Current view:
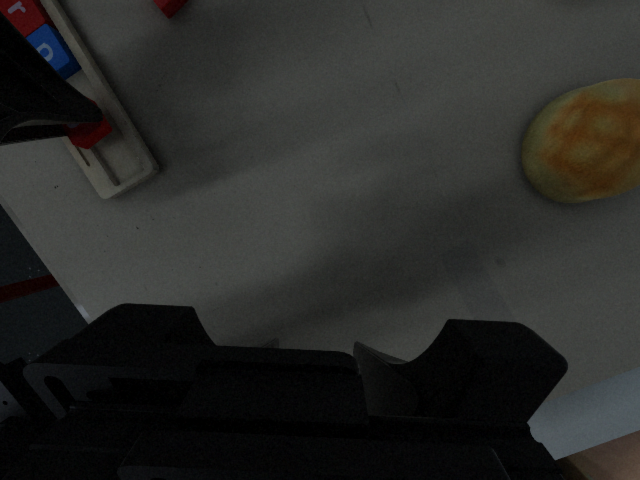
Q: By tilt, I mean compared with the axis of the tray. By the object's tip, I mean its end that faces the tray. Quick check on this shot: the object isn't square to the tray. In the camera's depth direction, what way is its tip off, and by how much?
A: Toward the camera, 5.3°

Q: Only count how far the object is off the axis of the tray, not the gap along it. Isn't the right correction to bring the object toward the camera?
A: Yes

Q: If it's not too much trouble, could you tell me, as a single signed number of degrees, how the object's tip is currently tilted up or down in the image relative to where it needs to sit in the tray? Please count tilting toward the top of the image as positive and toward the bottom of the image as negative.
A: -5.9°

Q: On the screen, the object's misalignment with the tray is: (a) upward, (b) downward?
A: (b) downward

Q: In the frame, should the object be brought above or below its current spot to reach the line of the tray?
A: Above

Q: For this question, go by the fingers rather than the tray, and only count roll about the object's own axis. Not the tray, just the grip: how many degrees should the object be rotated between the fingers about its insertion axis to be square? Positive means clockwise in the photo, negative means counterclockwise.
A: 14.8°

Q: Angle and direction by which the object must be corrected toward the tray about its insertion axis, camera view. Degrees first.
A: 5.6° clockwise

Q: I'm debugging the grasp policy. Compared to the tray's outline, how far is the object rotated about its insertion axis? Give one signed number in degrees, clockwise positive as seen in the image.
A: -5.6°
